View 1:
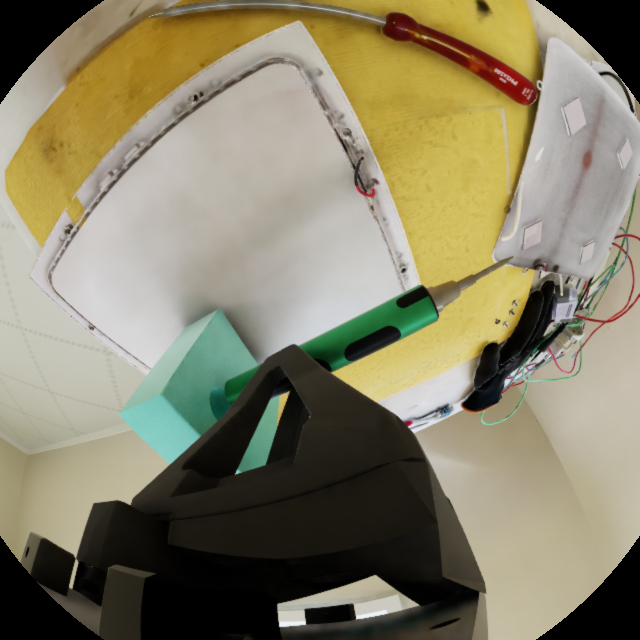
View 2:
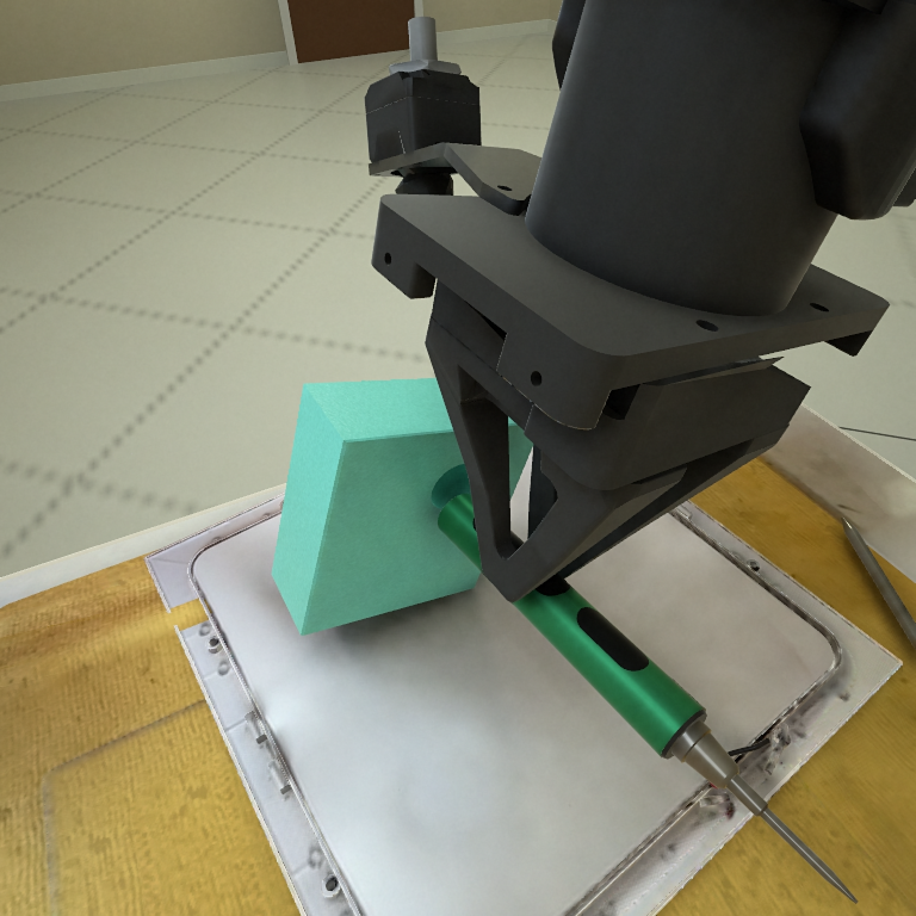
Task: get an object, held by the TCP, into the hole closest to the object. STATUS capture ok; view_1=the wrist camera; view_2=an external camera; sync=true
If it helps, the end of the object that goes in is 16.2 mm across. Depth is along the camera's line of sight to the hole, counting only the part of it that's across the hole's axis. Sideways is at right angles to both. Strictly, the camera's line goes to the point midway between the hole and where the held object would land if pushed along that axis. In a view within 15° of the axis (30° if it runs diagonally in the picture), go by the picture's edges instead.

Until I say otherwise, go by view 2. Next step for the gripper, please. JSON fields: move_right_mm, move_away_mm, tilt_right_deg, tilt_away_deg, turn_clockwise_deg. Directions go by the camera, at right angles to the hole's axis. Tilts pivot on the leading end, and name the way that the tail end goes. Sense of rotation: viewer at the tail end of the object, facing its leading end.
{"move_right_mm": 5.5, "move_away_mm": -4.6, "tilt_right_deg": -6, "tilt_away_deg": 0, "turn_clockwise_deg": 0}
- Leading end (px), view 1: [234, 395]
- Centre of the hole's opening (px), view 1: [223, 407]
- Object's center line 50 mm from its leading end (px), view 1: [327, 353]
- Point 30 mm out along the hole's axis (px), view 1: [278, 384]
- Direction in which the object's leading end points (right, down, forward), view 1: [-0.87, 0.45, 0.22]
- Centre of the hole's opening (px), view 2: [456, 486]
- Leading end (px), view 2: [455, 511]
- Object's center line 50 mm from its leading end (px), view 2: [557, 610]
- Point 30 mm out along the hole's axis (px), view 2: [506, 547]
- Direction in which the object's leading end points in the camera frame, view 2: [-0.59, -0.52, 0.62]
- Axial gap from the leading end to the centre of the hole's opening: 4.7 mm
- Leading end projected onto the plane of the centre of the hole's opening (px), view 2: [448, 503]
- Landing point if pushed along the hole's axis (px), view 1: [227, 398]
